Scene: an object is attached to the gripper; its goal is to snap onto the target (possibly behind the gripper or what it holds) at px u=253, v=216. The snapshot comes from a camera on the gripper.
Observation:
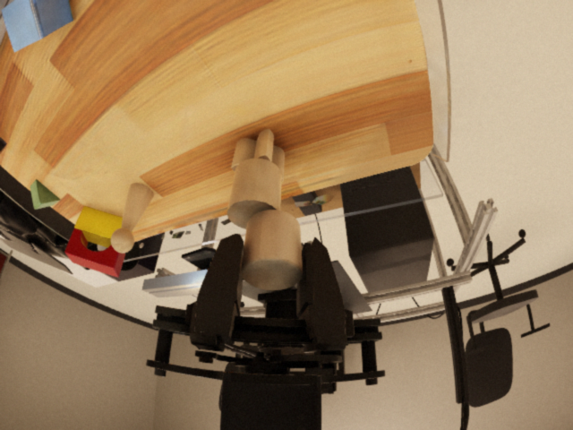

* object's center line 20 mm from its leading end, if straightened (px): [271, 261]
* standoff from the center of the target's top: 4 mm

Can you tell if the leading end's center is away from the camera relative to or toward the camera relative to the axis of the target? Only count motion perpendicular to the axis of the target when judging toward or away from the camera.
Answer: away

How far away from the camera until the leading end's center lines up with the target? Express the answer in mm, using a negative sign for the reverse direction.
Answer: -4
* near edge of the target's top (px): [253, 199]
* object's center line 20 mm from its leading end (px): [272, 258]
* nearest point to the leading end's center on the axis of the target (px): [252, 222]
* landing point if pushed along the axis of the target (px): [273, 222]
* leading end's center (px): [273, 228]

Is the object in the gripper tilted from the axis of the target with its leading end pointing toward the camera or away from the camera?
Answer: away
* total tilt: 11°
